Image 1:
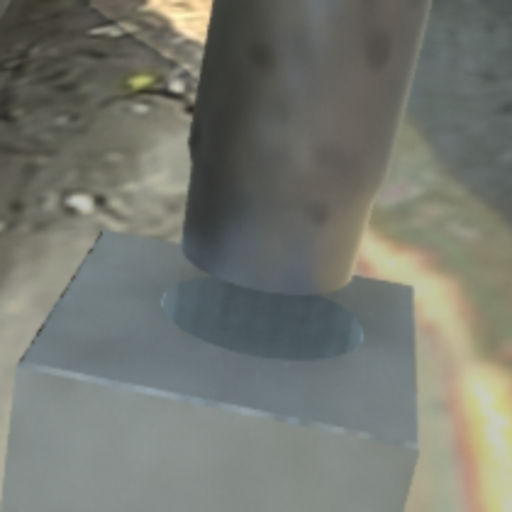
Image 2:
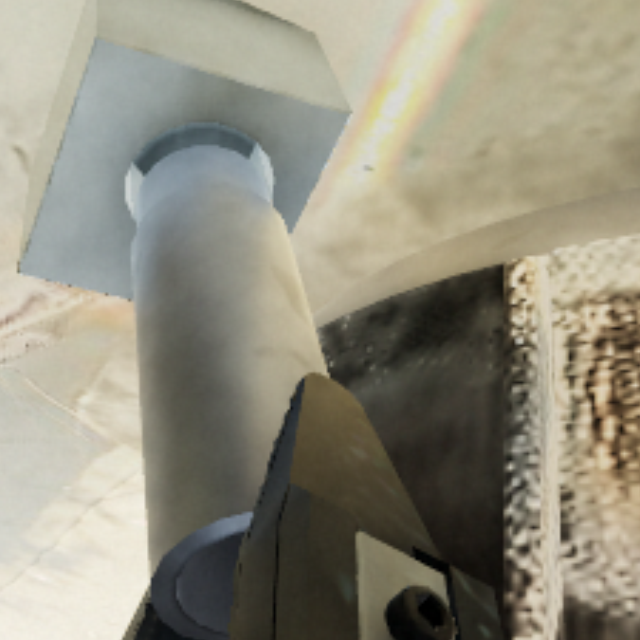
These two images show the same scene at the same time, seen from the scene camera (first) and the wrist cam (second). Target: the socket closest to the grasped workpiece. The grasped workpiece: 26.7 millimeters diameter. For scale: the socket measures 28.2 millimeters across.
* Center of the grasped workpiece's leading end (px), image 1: x=266, y=258
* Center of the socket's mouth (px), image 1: x=261, y=315
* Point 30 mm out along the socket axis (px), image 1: x=302, y=107
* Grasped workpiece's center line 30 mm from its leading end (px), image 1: x=311, y=45
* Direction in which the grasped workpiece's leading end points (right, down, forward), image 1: [-0.11, 0.89, 0.45]
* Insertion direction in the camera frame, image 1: [-0.10, 0.90, 0.43]
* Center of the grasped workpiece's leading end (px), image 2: x=202, y=201
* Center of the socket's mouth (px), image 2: x=199, y=188
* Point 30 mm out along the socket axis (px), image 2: x=215, y=285
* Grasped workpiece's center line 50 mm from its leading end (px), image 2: x=236, y=403
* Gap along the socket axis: 7.8 mm
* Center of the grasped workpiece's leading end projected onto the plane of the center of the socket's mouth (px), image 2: x=198, y=179
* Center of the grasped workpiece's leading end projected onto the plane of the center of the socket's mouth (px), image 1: x=256, y=309
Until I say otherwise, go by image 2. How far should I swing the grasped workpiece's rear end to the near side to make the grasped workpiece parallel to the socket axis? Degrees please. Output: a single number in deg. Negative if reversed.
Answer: 1
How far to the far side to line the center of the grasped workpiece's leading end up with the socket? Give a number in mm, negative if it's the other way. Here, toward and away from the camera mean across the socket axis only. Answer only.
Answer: 2.1
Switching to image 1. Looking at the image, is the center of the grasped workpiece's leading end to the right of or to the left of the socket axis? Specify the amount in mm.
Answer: Left, 0.9 mm
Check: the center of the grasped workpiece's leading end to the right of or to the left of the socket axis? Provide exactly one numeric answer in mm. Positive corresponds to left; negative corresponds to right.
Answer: 0.9
